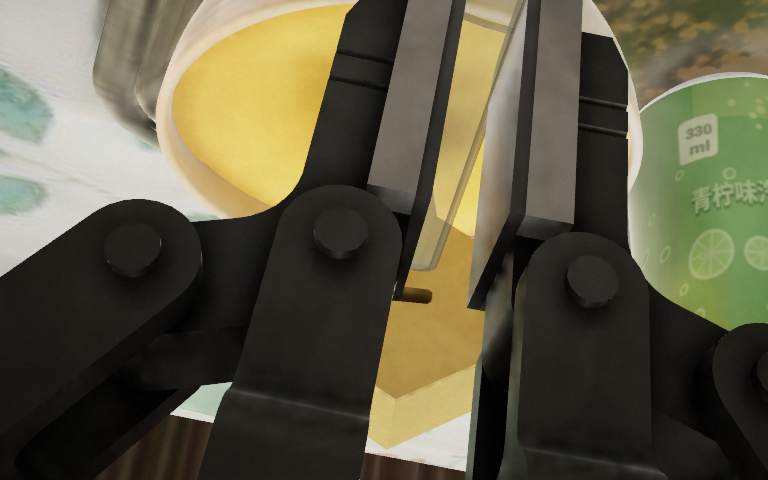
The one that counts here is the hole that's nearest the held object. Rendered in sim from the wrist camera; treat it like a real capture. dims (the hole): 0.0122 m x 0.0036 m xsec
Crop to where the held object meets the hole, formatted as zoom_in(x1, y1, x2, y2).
zoom_in(350, 240, 460, 350)
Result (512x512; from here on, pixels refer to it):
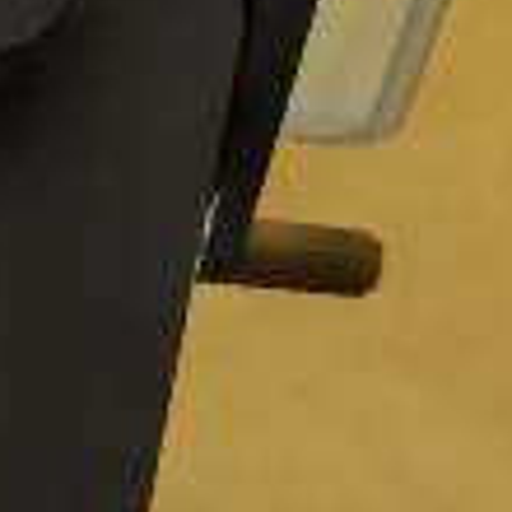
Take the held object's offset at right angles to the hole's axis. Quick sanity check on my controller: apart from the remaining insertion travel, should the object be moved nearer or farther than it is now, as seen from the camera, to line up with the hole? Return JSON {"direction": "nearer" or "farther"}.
{"direction": "farther"}
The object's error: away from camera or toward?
Toward the camera.
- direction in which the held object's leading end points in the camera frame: [-0.12, 0.46, 0.88]
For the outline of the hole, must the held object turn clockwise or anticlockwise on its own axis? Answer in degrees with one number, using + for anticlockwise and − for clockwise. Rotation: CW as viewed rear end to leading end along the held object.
12
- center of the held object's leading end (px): [266, 125]
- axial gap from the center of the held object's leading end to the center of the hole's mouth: 0.0156 m
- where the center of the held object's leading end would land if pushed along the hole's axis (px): [242, 283]
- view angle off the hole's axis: 26°
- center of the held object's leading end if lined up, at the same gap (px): [275, 92]
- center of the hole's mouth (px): [250, 251]
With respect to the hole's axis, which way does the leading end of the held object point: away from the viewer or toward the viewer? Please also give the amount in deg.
away, 1°
